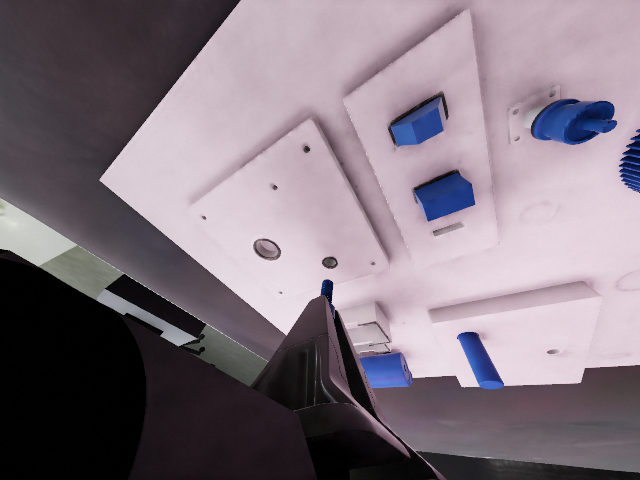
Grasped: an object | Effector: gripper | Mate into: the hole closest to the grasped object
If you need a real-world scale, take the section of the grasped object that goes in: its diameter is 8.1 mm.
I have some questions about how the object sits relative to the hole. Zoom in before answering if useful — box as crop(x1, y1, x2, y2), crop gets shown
crop(270, 230, 370, 330)
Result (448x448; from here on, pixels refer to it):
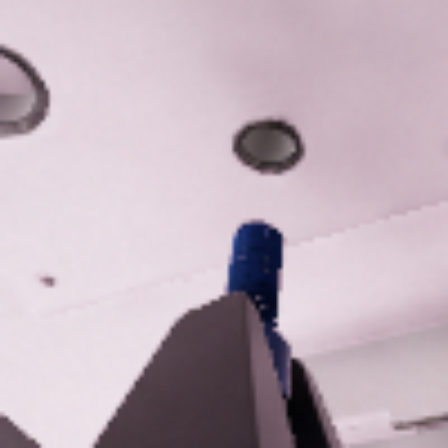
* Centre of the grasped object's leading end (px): [259, 237]
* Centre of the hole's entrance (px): [268, 146]
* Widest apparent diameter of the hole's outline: 52 px
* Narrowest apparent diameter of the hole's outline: 38 px
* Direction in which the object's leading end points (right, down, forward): [0.12, -0.58, 0.81]
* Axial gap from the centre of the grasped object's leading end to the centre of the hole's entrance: 17 mm
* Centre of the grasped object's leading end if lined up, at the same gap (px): [258, 220]
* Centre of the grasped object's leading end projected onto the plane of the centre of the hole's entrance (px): [268, 162]
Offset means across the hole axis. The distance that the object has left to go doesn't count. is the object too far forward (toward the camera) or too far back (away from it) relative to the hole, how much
too far back, 4 mm
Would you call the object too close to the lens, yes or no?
No
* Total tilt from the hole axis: 1°
